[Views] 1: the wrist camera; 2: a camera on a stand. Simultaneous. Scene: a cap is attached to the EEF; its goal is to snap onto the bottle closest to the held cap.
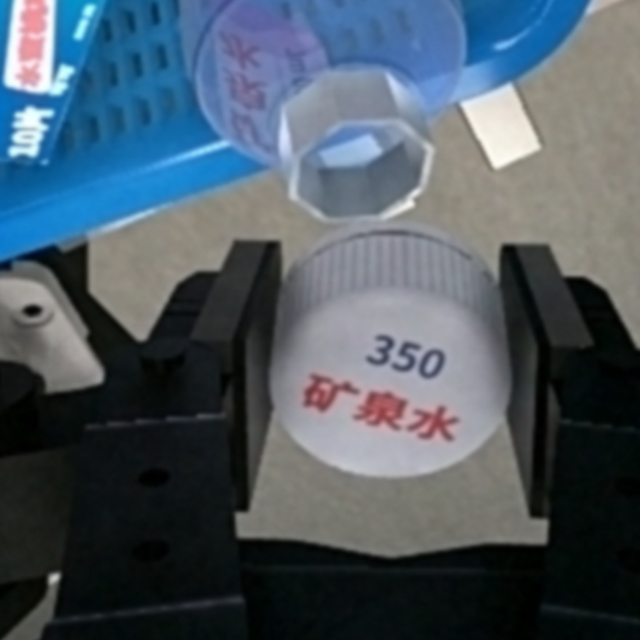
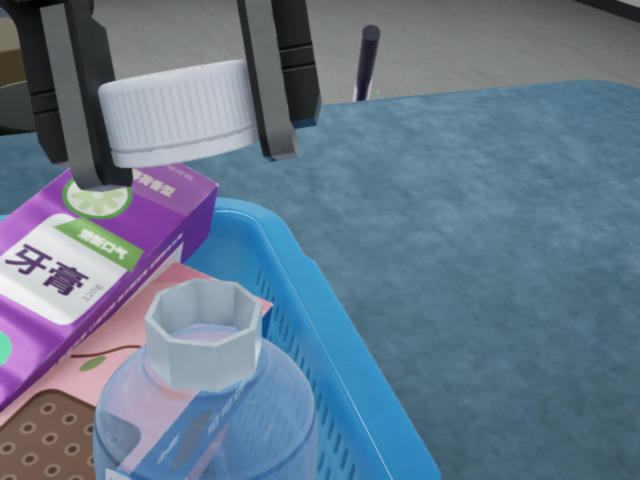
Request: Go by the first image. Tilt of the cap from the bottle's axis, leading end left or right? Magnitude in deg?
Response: right, 9.2°
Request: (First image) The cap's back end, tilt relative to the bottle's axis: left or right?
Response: left
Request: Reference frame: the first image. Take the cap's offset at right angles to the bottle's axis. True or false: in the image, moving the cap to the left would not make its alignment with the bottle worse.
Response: False
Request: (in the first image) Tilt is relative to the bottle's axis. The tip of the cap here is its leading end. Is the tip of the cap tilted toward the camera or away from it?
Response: away
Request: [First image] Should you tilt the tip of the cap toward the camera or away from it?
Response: toward
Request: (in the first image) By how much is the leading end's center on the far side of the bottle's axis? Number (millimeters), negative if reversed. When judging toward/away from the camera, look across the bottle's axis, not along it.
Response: -9
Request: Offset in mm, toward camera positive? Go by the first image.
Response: 9 mm
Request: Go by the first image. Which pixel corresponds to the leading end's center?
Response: [389, 312]
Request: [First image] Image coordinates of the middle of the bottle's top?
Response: [362, 172]
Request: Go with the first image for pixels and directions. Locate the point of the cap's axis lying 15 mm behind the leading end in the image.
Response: [390, 383]
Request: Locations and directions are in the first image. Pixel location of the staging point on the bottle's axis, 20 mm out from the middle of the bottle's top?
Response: [386, 258]
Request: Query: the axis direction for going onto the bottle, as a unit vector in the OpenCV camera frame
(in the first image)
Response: [-0.20, -0.65, 0.73]
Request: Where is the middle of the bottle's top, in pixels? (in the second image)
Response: [205, 310]
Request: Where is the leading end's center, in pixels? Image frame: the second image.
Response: [190, 150]
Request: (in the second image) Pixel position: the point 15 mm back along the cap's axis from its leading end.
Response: [175, 81]
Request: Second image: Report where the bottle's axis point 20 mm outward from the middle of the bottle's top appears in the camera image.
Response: [203, 236]
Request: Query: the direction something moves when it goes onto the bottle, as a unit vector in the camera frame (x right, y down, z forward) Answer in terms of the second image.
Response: [-0.06, 0.86, 0.51]
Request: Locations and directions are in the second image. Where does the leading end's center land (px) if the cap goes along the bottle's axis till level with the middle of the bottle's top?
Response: [194, 289]
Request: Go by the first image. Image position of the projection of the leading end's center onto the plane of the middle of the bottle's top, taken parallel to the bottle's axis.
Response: [343, 141]
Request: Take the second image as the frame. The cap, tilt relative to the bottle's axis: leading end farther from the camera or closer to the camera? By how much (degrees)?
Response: closer, 16.5°
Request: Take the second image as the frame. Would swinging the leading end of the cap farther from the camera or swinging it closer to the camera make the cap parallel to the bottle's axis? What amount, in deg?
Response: farther, 16.5°
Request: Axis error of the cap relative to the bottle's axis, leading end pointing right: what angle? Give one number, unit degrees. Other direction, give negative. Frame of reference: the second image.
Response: 10.5
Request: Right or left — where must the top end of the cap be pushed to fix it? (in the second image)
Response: It must be pushed to the right.
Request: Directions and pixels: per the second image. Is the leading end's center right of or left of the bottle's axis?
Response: left
